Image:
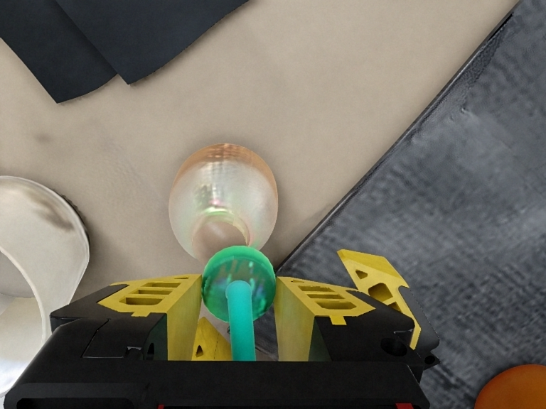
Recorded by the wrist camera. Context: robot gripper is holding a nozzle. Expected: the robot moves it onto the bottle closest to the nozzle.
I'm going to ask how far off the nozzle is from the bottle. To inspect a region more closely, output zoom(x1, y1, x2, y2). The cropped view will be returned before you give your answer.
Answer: zoom(130, 169, 370, 409)
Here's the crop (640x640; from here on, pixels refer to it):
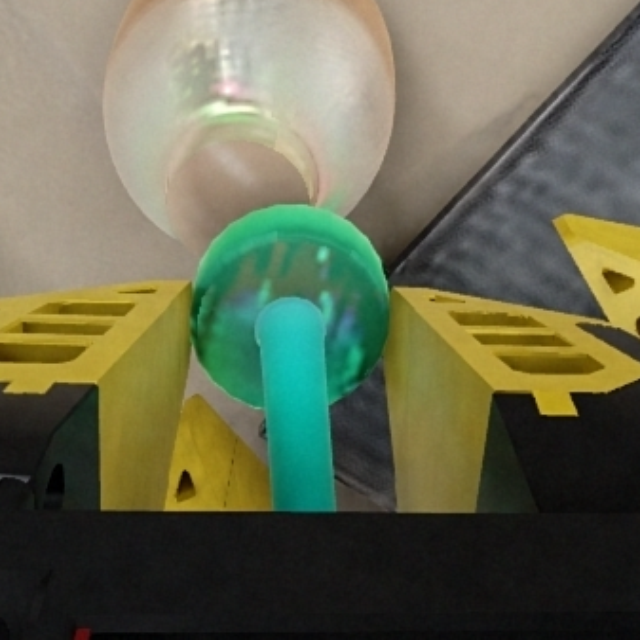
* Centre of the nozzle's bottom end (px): (290, 292)
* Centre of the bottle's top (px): (239, 206)
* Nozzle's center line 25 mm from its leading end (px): (290, 370)
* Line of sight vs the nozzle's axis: 25.4 degrees
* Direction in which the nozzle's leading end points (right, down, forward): [-0.09, -0.23, 0.97]
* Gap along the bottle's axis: 9 mm
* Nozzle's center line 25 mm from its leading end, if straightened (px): (292, 384)
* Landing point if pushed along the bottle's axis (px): (290, 267)

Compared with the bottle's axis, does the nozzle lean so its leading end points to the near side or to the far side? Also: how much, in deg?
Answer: 5.3 degrees to the far side

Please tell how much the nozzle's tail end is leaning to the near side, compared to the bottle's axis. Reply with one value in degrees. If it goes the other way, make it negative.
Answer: 5.3

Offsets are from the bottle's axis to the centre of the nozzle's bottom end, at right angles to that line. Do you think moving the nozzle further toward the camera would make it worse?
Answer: No

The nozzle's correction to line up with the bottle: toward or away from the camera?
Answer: Toward

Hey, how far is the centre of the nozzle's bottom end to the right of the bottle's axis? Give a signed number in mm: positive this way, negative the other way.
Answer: 9
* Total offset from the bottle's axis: 15 mm
